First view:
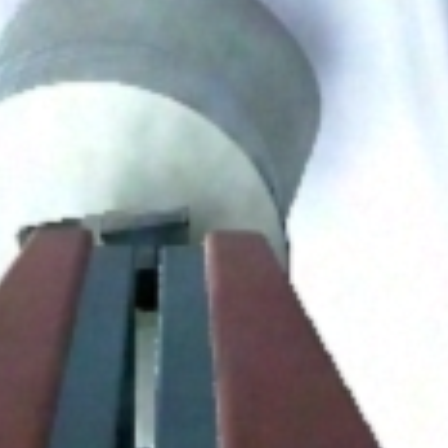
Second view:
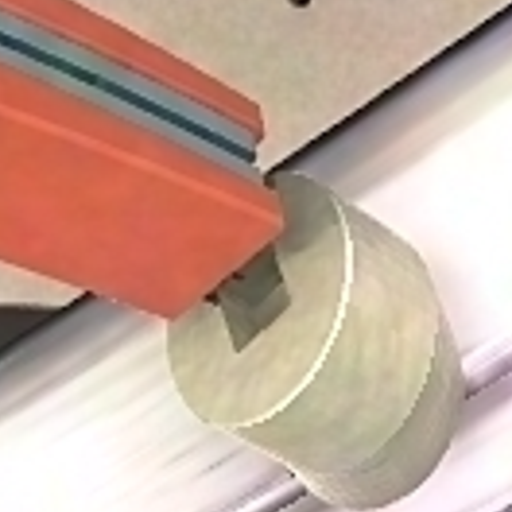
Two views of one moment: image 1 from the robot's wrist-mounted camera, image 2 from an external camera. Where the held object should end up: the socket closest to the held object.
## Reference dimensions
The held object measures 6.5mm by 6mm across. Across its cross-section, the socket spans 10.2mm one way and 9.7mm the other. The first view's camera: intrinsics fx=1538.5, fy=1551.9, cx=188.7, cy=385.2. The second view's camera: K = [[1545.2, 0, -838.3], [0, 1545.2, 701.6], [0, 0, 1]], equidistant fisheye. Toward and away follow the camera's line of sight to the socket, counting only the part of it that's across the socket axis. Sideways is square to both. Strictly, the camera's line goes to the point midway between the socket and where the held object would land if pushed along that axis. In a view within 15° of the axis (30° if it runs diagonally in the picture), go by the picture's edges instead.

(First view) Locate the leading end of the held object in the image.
(150, 246)
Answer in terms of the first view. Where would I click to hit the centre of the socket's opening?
(93, 276)
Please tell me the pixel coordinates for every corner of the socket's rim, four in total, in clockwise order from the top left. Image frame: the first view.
(14, 228), (146, 204), (170, 324), (42, 346)
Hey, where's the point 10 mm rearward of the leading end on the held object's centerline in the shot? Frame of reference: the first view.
(148, 287)
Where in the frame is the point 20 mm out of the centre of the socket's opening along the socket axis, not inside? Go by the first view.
(77, 380)
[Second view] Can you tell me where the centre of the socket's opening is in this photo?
(252, 295)
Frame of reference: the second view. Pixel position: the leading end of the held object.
(224, 271)
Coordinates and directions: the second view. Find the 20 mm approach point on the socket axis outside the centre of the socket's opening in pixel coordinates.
(122, 223)
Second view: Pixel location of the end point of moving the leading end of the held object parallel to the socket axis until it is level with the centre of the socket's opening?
(231, 275)
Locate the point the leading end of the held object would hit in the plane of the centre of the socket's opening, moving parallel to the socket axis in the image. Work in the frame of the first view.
(150, 242)
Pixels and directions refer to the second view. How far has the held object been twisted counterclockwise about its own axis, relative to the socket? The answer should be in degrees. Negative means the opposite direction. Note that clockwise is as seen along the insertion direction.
-1
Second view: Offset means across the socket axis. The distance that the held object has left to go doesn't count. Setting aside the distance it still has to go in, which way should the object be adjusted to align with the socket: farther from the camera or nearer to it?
Nearer
